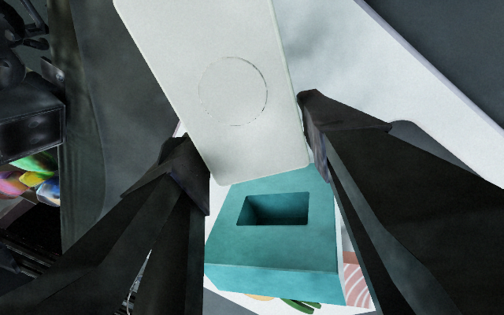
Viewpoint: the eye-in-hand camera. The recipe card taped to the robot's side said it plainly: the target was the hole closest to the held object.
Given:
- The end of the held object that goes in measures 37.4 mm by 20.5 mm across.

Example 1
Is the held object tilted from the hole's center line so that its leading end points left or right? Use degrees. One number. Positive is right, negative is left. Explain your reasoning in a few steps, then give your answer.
Leading end at [263, 162]
50 mm back along its center line: [210, 33]
If it were straight, that would be at [212, 32]
The difference has a component of 1.7 px left
At about 3.36 px/mm, that's 1.7 / 3.36 = 0.5 mm
Its rear end leans asin(0.5 / 50) = 1° that way, so its leading end points right
Final answer: 1
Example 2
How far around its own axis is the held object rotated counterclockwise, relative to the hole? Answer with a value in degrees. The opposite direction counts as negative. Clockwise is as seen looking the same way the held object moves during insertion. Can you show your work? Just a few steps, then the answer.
Across its leading end, its midline runs from [223, 172] to [307, 151]
Matched to the hole, that would run from [225, 168] to [307, 156]
So it's rolled about 11° counterclockwise
Final answer: 11
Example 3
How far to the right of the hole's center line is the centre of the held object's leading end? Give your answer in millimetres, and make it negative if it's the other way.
4.2
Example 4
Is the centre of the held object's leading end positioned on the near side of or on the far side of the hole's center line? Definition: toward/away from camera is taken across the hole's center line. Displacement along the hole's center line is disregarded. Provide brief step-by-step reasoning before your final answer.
Leading end at [263, 162], hole at [272, 208]
Gap along the axis ≈ 40.0 mm
Pushed straight in, it lands at [287, 223]
Its miss has a component of 19.4 px to the near side
Scale that way ≈ 1.44 px/mm
Offset = 19.4 / 1.44 = 13.5 mm
Final answer: near side
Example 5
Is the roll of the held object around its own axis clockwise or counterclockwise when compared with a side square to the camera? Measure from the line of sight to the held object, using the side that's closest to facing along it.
clockwise
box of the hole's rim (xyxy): [235, 191, 309, 225]
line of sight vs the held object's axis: 57 deg
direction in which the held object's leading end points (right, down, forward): [0.34, 0.79, 0.51]
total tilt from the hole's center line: 1 deg
